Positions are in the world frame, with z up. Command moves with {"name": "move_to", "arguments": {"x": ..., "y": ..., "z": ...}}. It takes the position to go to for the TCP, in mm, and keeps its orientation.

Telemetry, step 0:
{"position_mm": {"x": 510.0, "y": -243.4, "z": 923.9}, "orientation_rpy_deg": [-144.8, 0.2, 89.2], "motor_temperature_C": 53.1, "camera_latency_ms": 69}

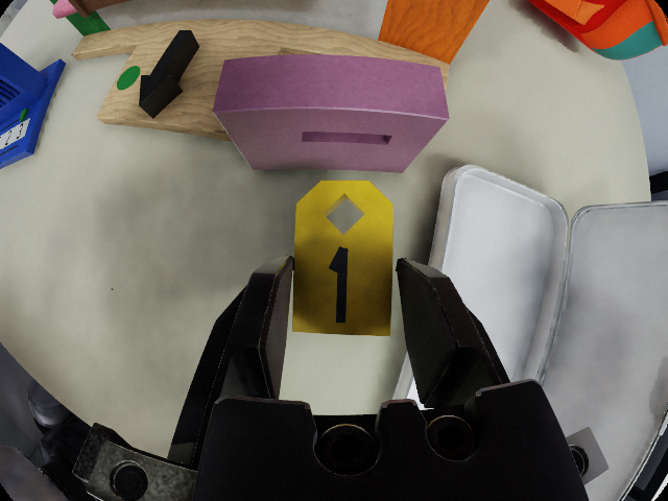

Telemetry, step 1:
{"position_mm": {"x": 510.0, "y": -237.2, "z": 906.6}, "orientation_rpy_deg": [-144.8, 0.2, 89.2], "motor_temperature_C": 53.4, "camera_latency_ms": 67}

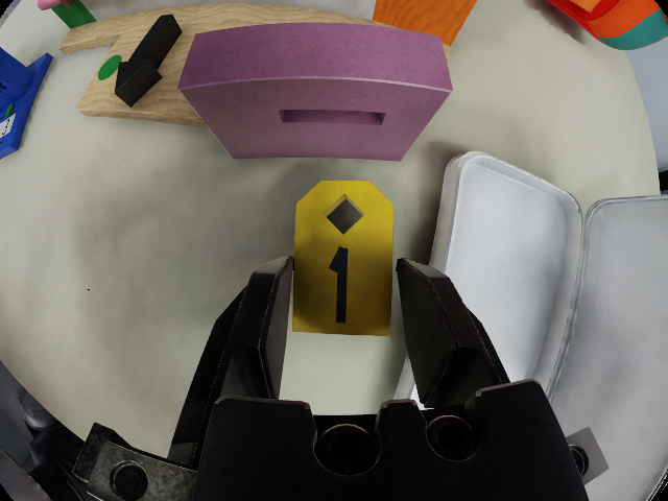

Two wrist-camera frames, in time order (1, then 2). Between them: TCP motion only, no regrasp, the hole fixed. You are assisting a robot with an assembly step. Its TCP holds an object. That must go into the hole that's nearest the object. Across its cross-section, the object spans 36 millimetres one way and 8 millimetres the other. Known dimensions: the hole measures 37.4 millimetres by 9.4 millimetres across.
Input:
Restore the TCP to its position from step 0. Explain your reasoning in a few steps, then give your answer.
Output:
Now at {"x": 510.0, "y": -237.2, "z": 906.6}
Move by {"x": 0.0, "y": -6.2, "z": 17.3}
x: 510.0 + 0.0 = 510.0
y: -237.2 - 6.2 = -243.4
z: 906.6 + 17.3 = 923.9
Final answer: {"name": "move_to", "arguments": {"x": 510.0, "y": -243.4, "z": 923.9}}
